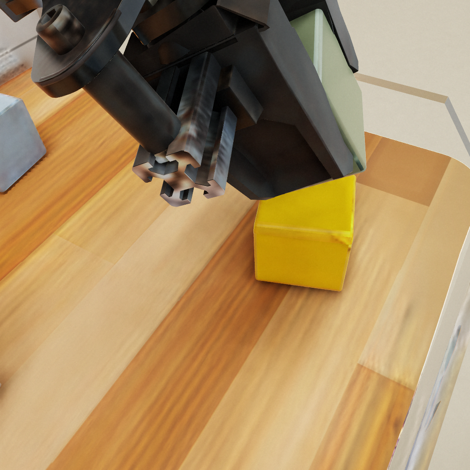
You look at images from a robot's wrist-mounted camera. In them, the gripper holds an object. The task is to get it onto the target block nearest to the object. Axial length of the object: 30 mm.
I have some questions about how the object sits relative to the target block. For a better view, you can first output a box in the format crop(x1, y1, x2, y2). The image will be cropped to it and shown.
crop(150, 50, 410, 310)
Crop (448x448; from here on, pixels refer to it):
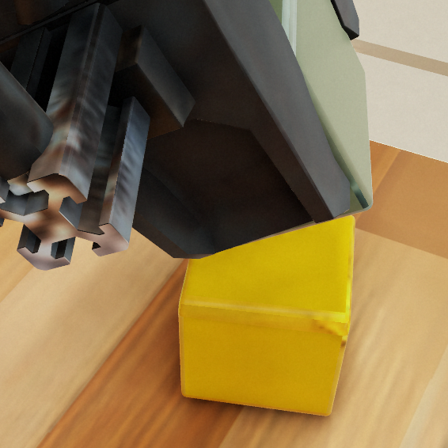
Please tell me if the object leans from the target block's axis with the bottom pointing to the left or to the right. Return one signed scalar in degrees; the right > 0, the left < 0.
28
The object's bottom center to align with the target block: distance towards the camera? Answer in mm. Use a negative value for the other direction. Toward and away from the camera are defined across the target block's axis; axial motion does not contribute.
0
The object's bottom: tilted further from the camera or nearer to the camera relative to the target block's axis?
further
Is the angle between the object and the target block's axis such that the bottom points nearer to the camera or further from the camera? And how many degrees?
further, 8°
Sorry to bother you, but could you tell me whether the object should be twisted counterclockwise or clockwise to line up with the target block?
Clockwise
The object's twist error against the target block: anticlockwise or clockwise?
The twist error is anticlockwise.
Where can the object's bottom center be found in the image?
(282, 168)
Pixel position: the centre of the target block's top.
(271, 255)
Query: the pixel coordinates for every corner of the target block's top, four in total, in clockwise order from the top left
(201, 196), (357, 211), (351, 324), (176, 303)
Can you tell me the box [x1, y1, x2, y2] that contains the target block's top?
[176, 196, 357, 324]
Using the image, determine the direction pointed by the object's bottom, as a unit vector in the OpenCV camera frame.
[0.53, 0.51, 0.68]
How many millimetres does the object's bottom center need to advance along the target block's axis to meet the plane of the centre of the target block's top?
20 mm
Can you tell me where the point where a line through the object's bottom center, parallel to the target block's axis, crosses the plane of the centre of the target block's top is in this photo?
(274, 254)
